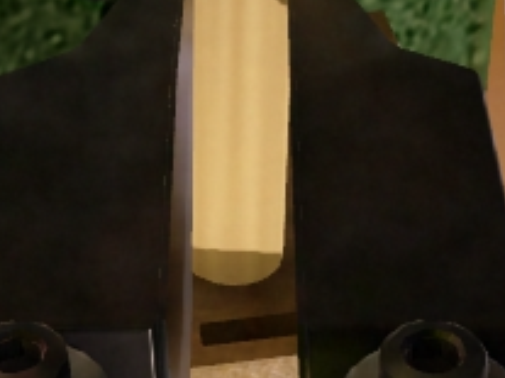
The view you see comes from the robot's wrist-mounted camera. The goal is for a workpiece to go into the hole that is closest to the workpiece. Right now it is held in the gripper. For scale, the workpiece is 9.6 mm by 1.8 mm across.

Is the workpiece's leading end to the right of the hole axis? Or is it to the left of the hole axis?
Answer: left
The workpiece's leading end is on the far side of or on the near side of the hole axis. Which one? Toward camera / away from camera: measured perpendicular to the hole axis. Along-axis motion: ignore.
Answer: far side
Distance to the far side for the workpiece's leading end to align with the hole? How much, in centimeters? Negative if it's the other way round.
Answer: -0.50
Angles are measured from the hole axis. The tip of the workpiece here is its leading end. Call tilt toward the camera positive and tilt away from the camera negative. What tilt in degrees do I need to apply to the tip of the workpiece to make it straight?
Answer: +2°
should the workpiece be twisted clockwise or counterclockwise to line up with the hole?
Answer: counterclockwise
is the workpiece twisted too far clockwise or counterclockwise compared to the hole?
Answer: clockwise
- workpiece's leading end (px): (231, 280)
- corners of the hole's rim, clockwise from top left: (198, 323), (314, 309), (320, 332), (201, 346)
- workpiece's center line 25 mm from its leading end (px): (236, 60)
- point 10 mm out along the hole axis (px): (253, 241)
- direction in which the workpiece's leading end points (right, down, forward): [0.00, 0.87, 0.49]
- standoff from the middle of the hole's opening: 0.19 cm
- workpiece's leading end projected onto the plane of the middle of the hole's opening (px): (233, 296)
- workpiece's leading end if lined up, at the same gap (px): (257, 311)
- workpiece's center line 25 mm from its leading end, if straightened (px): (215, 57)
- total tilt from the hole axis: 5 degrees
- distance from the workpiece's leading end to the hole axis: 0.55 cm
